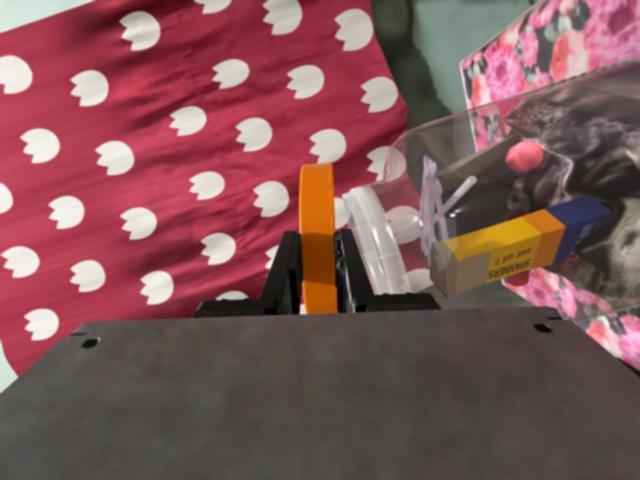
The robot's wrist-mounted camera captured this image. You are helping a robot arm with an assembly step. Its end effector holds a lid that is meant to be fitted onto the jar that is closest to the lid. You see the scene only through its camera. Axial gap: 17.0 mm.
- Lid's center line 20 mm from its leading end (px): (307, 241)
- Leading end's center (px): (334, 240)
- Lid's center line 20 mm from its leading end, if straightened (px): (308, 248)
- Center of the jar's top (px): (362, 258)
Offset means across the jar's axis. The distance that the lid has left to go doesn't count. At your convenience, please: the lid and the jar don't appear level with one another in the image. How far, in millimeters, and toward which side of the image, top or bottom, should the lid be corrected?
Toward the bottom, 20.2 mm
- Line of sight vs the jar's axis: 86°
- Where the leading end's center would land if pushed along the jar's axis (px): (355, 233)
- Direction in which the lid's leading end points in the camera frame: [1.00, -0.04, -0.02]
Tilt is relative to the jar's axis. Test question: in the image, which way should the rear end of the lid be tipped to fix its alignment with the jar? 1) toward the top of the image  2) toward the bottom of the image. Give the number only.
2
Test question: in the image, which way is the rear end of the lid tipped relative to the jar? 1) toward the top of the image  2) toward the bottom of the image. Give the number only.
1
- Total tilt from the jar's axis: 16°
